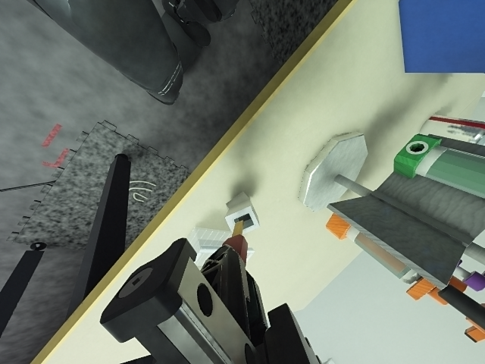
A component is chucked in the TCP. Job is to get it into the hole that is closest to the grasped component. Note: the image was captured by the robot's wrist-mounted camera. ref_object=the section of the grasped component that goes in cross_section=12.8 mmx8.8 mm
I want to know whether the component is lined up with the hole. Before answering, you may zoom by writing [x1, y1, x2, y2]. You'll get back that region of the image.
[190, 170, 290, 270]
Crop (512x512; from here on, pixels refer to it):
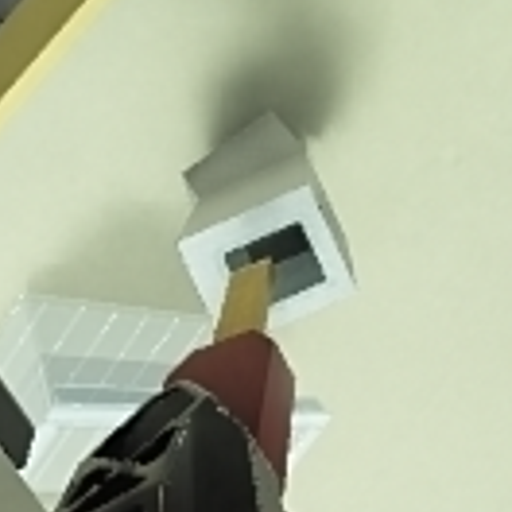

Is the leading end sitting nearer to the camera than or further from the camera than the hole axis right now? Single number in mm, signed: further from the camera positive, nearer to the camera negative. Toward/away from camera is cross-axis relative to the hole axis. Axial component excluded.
-2

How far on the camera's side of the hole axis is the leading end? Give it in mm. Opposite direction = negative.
2

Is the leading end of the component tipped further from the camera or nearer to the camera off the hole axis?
Nearer

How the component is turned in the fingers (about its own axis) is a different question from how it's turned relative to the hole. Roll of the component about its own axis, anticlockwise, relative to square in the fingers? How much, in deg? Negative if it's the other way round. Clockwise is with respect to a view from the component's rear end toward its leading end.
-1

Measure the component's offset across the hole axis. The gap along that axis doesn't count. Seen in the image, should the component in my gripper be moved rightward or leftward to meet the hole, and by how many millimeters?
Rightward, 4 mm

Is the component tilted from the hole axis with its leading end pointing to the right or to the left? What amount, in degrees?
2° right

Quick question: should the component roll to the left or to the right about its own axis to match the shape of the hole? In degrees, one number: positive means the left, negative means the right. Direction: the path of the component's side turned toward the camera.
-1
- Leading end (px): [253, 267]
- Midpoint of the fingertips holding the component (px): [193, 425]
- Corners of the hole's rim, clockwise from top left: [221, 254], [300, 219], [328, 280], [249, 315]

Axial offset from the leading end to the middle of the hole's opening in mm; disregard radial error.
Hard to tell at this size: roughly 0 to 18 mm. A closer look would settle it.
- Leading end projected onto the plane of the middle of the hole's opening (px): [256, 254]
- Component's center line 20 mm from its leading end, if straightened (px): [247, 301]
